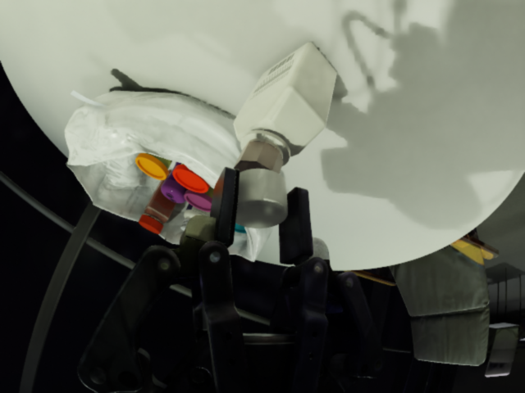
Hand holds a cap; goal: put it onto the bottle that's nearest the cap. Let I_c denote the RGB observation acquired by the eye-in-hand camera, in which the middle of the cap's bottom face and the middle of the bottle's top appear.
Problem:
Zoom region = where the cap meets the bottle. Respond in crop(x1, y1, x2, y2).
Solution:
crop(210, 140, 310, 240)
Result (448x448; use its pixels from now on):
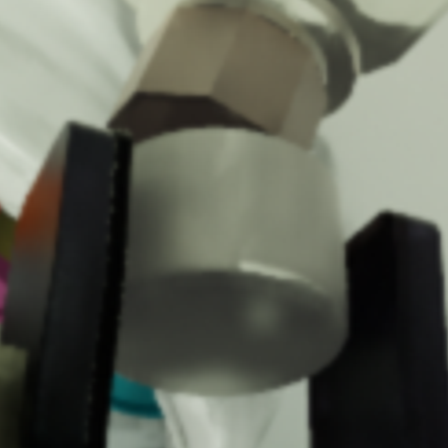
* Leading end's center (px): (216, 209)
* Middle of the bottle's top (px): (200, 156)
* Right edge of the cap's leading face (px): (335, 228)
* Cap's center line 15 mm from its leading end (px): (215, 317)
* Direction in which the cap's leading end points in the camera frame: [-0.01, -0.83, 0.56]
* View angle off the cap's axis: 54°
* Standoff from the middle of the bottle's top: 6 mm
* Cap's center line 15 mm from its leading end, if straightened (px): (173, 317)
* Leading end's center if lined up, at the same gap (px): (182, 198)
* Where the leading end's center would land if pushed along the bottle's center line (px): (232, 168)

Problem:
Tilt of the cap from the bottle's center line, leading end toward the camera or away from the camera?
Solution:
Away

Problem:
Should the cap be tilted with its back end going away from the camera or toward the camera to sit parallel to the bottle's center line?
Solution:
Away
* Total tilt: 19°
